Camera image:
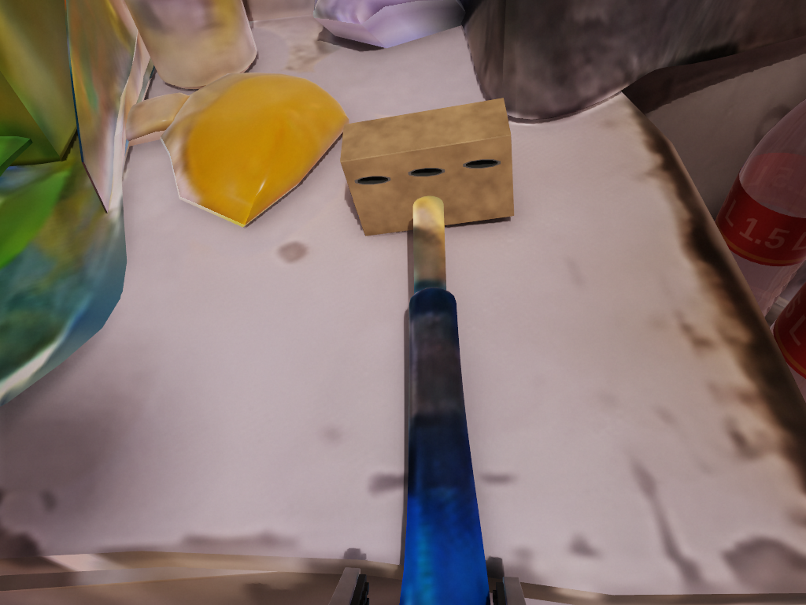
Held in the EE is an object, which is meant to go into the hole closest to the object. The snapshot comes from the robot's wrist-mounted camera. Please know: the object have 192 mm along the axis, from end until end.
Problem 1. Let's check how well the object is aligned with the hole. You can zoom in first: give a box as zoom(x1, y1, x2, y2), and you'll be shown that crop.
zoom(350, 140, 500, 290)
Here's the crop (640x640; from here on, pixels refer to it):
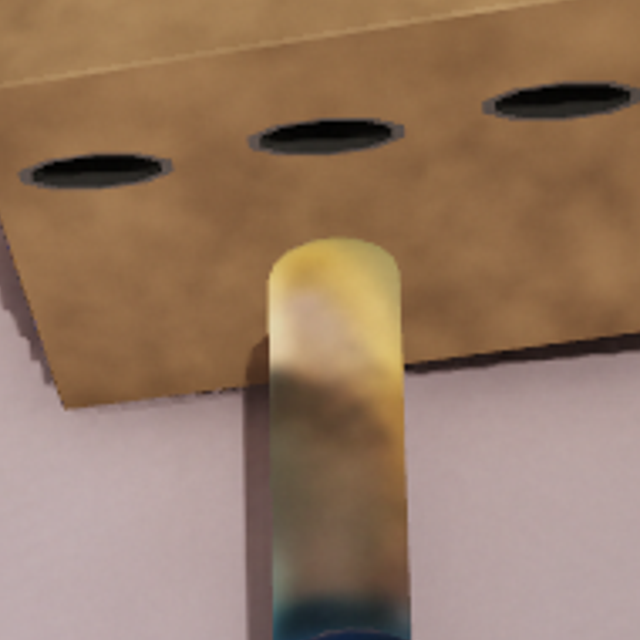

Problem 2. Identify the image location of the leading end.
(332, 238)

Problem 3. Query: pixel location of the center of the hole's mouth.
(326, 137)

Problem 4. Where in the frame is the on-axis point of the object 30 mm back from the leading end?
(339, 486)

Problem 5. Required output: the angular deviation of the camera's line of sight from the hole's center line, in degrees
39 deg

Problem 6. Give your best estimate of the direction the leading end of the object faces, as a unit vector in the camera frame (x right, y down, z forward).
[0.00, -0.87, 0.49]

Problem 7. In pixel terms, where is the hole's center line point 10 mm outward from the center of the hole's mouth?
(329, 200)

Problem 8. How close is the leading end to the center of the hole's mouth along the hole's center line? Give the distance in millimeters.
14.9 mm

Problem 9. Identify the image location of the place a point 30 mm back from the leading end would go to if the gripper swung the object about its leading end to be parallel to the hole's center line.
(342, 455)

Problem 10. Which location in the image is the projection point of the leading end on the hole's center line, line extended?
(330, 232)

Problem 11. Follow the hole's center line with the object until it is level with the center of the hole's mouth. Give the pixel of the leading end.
(328, 143)

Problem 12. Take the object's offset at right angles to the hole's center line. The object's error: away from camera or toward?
Away from the camera.

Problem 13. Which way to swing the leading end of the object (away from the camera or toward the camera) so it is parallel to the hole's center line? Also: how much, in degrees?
Away, 9 deg

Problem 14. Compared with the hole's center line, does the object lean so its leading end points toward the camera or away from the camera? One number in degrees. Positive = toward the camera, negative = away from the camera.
9
